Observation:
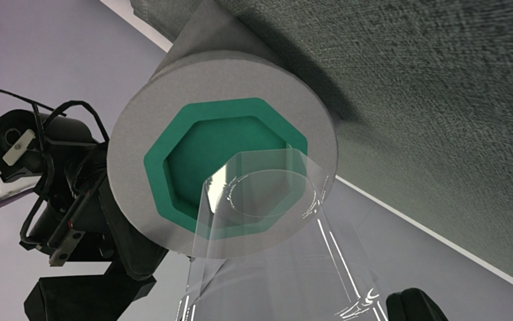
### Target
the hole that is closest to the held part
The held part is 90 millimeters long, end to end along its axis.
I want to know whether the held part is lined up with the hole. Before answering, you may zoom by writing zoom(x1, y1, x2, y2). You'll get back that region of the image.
zoom(110, 31, 400, 321)
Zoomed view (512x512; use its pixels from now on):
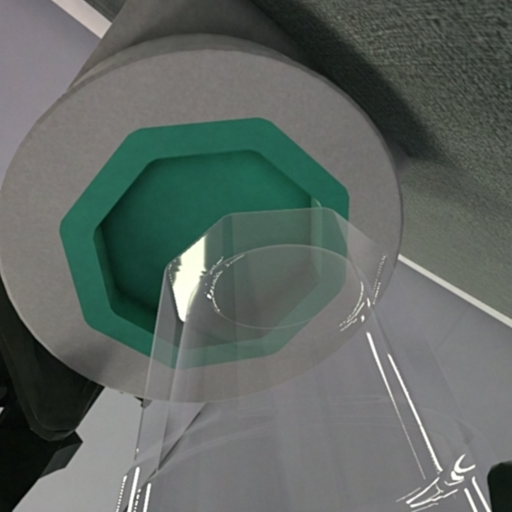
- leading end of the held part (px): (276, 287)
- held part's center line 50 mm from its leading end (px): (302, 467)
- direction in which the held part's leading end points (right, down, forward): [-0.09, -0.69, 0.72]
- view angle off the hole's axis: 31°
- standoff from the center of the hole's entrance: 0.012 m
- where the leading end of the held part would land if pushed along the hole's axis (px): (268, 266)
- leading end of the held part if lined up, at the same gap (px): (218, 280)
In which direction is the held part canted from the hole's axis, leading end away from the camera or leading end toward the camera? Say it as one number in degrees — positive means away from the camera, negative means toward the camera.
-15
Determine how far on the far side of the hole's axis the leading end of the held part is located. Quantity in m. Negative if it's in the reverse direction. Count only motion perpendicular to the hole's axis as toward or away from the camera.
+0.008
